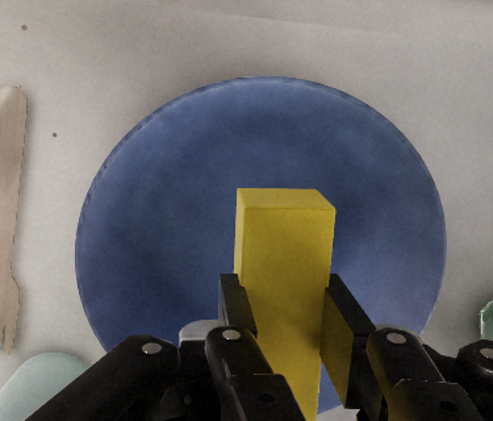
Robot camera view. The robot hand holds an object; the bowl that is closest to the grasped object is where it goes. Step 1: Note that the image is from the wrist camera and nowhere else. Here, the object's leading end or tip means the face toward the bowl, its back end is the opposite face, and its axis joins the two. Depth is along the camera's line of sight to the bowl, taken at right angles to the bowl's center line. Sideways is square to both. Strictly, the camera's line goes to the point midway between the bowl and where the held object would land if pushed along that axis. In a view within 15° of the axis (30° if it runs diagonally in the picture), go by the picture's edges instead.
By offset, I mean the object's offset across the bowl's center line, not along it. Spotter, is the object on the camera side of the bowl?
Yes
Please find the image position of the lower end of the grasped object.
(269, 301)
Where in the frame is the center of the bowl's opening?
(258, 266)
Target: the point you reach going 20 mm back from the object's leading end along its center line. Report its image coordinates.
(279, 329)
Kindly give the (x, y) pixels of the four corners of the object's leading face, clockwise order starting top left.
(237, 187), (317, 188), (299, 404), (228, 402)
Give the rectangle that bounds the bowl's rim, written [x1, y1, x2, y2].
[79, 82, 440, 420]
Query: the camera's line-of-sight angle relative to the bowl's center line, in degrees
23°
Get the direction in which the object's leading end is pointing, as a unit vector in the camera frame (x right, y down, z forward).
[0.02, -0.27, 0.96]
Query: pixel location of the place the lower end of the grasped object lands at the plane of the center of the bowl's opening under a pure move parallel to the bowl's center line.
(248, 244)
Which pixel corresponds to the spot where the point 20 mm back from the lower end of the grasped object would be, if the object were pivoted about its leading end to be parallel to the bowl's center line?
(280, 329)
